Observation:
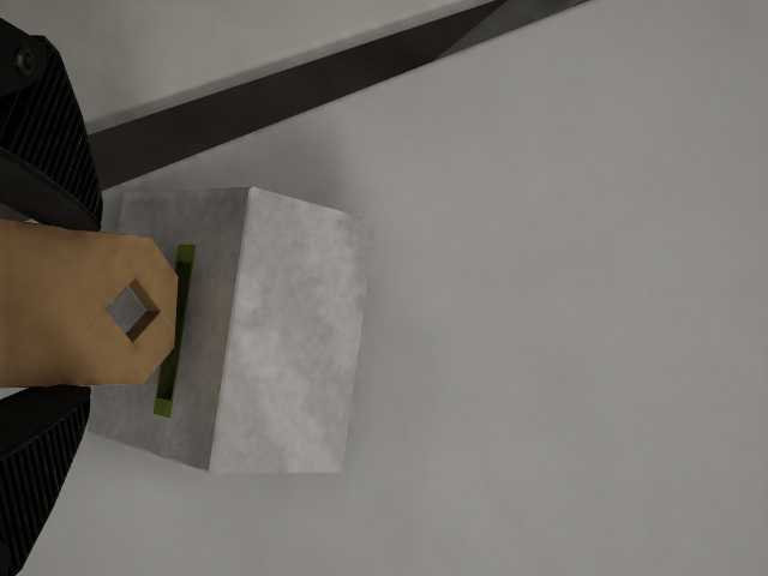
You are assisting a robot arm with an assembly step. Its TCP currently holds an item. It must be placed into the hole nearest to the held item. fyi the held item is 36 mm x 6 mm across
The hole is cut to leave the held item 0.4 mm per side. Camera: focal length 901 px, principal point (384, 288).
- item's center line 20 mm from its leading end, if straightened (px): (98, 301)
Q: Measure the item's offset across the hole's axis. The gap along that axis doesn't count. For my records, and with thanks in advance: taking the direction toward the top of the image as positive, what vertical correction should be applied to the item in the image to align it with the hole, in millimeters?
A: -4.4 mm
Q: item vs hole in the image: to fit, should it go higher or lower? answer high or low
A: low
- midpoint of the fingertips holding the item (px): (71, 307)
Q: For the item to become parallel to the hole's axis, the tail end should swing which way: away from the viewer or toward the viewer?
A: away
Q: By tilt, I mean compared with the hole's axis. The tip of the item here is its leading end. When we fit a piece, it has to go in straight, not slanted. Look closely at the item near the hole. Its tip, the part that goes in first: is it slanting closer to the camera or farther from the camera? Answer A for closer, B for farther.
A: B
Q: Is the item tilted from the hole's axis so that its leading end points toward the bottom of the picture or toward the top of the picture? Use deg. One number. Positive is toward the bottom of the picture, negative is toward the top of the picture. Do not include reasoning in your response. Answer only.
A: -4
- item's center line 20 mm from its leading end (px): (102, 308)
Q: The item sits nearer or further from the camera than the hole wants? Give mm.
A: Nearer, 4.5 mm.
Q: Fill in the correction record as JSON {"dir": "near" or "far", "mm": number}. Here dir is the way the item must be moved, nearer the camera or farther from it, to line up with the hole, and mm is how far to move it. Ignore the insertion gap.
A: {"dir": "far", "mm": 4.5}
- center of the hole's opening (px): (174, 329)
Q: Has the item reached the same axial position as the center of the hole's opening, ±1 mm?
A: no
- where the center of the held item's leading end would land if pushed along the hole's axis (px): (186, 314)
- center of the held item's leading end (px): (169, 311)
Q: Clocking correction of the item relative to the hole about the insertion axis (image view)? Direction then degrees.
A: CW 3 deg
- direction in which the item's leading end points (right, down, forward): [0.61, 0.06, 0.79]
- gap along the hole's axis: 5.2 mm
